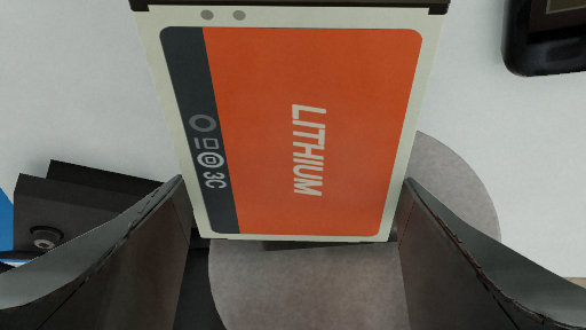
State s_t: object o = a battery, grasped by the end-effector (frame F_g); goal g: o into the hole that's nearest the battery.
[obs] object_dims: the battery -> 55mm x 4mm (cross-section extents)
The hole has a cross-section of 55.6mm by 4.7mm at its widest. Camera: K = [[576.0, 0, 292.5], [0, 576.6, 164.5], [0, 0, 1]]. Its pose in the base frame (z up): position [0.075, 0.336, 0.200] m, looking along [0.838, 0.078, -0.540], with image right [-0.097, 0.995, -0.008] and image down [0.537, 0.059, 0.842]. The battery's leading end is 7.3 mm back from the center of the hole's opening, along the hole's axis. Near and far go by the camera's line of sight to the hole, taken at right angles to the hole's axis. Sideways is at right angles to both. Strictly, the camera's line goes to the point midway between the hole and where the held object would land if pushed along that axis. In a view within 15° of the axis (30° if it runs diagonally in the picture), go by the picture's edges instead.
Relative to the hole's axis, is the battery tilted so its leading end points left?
yes

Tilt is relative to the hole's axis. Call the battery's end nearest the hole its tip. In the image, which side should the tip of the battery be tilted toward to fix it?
Right

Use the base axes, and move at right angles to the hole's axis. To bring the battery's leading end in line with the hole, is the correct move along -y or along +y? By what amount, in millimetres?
14 mm +y

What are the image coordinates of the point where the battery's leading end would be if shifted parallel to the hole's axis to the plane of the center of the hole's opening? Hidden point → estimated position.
[299, 244]

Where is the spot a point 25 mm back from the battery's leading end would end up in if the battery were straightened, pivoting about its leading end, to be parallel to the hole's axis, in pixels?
[271, 193]

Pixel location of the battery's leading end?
[293, 234]

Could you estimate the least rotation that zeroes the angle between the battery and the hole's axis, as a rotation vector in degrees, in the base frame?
[-1, 2, 13]

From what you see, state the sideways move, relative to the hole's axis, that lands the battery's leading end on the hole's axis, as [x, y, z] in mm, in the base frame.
[-4.8, 13.7, -0.7]

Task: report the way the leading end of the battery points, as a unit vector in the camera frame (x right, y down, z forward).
[0.01, 0.57, 0.82]

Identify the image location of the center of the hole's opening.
[346, 238]

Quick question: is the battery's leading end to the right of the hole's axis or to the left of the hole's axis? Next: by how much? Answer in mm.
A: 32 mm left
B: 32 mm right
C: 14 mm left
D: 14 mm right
C

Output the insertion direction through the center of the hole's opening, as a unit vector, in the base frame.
[0.94, 0.33, 0.00]
